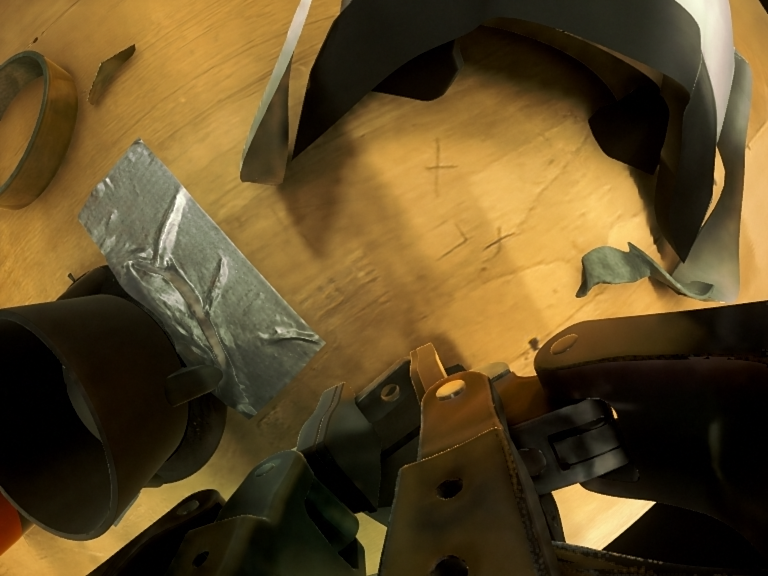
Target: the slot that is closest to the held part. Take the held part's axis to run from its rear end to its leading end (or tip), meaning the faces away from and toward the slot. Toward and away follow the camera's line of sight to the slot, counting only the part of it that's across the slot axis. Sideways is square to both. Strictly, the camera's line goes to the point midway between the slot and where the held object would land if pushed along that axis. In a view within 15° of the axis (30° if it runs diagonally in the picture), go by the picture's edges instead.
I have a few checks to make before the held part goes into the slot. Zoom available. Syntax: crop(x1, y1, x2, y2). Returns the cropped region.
crop(330, 360, 470, 500)
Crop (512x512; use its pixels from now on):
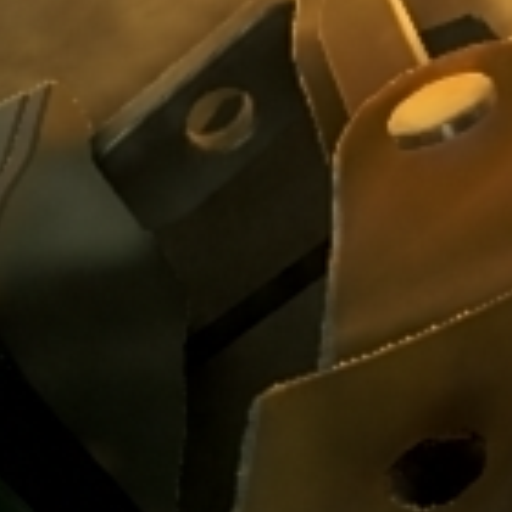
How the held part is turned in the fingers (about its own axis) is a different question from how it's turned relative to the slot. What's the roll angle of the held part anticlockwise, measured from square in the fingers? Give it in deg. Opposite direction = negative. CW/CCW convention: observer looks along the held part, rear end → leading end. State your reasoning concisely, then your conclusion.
Across its leading end, its midline runs from (150, 234) to (355, 61)
Square in the fingers, that would run from (145, 216) to (364, 77)
So it's rolled about 13° anticlockwise
So: 13
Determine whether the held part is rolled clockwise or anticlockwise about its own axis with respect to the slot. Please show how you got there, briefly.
Across its leading end, its midline runs from (150, 234) to (355, 61)
Matched to the slot, that would run from (147, 228) to (359, 66)
So it's rolled about 5° anticlockwise
So: Anticlockwise
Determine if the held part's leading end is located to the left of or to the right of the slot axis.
Right
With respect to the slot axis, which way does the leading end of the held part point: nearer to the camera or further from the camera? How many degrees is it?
1° nearer
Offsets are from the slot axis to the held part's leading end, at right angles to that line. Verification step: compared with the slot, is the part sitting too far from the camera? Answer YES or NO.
YES
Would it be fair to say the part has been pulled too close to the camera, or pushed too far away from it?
pushed
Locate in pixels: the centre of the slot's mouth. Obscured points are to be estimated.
(306, 270)
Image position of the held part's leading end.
(252, 149)
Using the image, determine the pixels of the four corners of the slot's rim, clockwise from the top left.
(184, 340), (417, 168), (433, 192), (194, 368)
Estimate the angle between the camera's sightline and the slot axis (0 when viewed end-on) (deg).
49
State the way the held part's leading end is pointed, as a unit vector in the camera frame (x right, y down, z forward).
[0.59, 0.73, 0.34]
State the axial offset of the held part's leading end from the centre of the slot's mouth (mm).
9.8
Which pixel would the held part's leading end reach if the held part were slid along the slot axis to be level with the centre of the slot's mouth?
(319, 216)
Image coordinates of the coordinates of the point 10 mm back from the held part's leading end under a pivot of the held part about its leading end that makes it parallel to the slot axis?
(178, 73)
